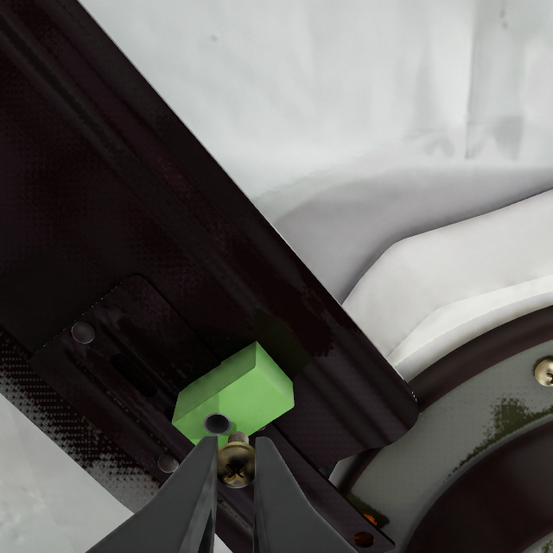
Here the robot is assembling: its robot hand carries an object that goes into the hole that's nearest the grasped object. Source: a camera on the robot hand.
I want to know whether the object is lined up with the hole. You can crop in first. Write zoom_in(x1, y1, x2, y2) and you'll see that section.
zoom_in(180, 380, 310, 510)
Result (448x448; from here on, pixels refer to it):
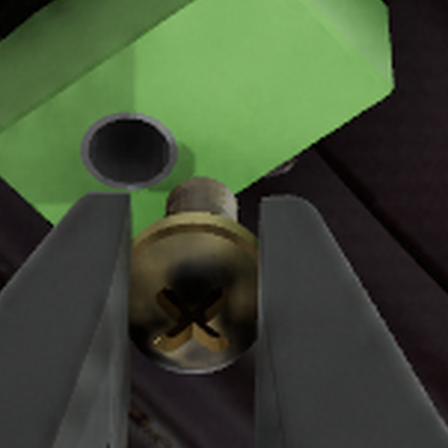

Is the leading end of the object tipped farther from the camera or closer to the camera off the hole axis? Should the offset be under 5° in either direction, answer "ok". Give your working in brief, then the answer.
If it were straight, the object would be seen about 41° from end-on
It's seen about 32° from end-on
Its back end leans 41 - 32 = 9° closer to the camera, so its leading end points farther from the camera
Answer: farther

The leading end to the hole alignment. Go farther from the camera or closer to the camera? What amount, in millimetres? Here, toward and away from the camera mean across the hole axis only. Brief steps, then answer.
Leading end at (201, 205), hole at (129, 151)
Gap along the axis ≈ 2.9 mm
Pushed straight in, it lands at (203, 177)
Its miss has a component of 19.6 px farther from the camera
Scale that way ≈ 11.51 px/mm
Offset = 19.6 / 11.51 = 1.7 mm
Answer: closer, 1.7 mm
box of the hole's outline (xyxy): [88, 118, 170, 184]
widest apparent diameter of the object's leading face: 72 px
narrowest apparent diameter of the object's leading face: 64 px
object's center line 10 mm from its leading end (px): (194, 292)
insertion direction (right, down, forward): [-0.02, -0.40, 0.92]
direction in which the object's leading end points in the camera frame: [-0.02, -0.25, 0.97]
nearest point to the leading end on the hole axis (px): (125, 179)
